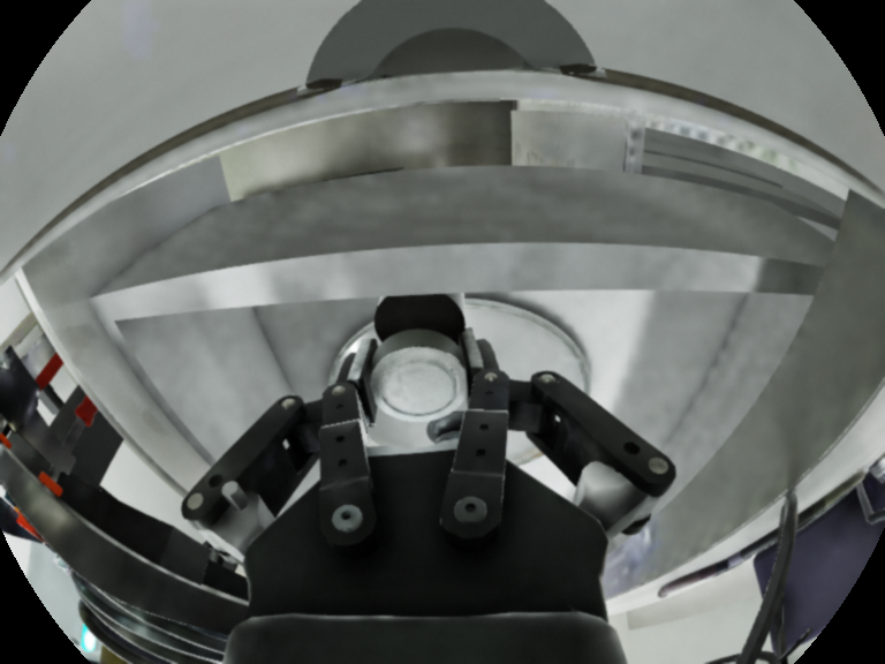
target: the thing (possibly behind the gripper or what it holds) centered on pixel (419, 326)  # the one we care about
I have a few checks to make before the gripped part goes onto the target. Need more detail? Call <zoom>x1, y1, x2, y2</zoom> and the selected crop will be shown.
<zoom>310, 270, 490, 450</zoom>
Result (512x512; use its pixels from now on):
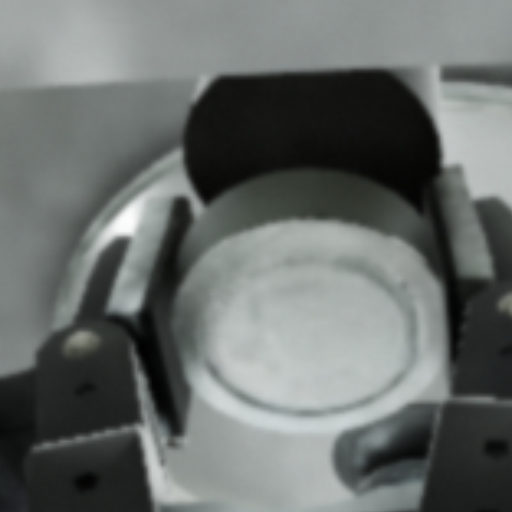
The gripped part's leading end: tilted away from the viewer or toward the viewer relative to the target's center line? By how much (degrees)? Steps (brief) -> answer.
If it were straight, the gripped part would be seen about 44° from end-on
It's seen about 39° from end-on
Its back end leans 44 - 39 = 5° toward the viewer, so its leading end points away from the viewer
=> Away, 5°
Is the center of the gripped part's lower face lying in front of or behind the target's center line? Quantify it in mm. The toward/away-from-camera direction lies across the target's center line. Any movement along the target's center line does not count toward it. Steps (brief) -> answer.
Leading end at (308, 281), target at (311, 162)
Gap along the axis ≈ 12.7 mm
Pushed straight on, it lands at (315, 227)
Its miss has a component of 63.7 px away from the viewer
Scale that way ≈ 4.94 px/mm
Offset = 63.7 / 4.94 = 12.9 mm
=> Behind, 12.9 mm
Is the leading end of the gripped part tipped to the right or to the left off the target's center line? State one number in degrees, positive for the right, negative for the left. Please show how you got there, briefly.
Leading end at (308, 281)
10 mm back along its center line: (310, 325)
If it were straight, that would be at (302, 329)
The difference has a component of 6.7 px to the right
At about 6.98 px/mm, that's 6.7 / 6.98 = 1.0 mm
Its back end leans asin(1.0 / 10) = 6° that way, so its leading end points to the left
=> -6
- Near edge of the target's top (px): (326, 48)
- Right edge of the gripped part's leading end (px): (438, 290)
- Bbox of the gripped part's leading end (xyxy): [176, 168, 440, 376]
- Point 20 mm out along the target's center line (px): (298, 249)
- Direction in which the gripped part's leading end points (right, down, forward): [-0.08, -0.54, 0.84]
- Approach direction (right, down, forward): [0.03, -0.61, 0.79]
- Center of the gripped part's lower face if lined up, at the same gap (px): (303, 215)
